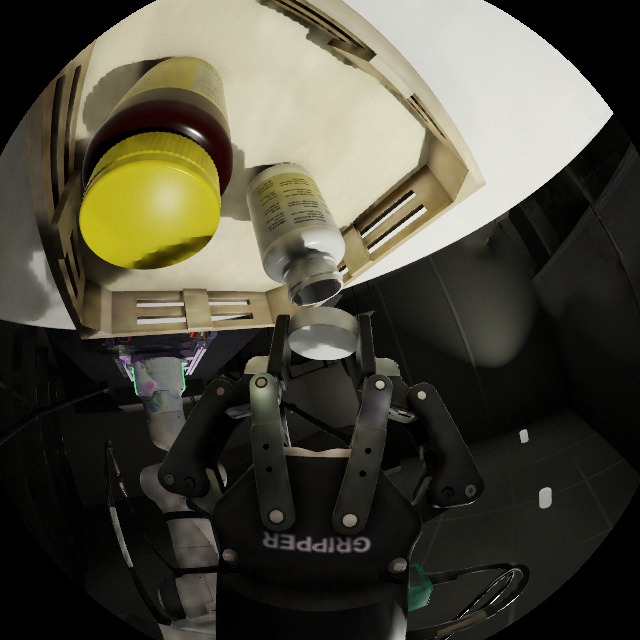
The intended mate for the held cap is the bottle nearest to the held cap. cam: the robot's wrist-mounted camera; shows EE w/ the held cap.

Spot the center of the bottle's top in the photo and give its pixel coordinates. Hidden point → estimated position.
[317, 293]
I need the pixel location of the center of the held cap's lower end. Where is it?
[323, 328]
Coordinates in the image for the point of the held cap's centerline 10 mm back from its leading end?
[322, 343]
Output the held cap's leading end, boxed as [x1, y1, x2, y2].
[289, 306, 359, 345]
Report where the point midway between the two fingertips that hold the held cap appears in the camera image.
[323, 322]
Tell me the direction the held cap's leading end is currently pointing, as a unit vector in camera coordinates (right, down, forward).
[0.06, -0.82, 0.57]
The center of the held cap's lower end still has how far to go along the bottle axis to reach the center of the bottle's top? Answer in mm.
23.8 mm
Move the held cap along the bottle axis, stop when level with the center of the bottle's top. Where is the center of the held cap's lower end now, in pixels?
[311, 291]
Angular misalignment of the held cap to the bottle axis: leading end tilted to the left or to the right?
right
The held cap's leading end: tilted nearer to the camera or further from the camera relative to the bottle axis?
further
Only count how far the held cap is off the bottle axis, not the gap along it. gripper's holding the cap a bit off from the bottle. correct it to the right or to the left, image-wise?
to the right
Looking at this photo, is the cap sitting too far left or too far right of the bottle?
It's sitting too far left.
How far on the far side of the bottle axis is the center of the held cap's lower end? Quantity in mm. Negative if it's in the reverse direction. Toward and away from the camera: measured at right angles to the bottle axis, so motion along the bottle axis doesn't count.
-6.0
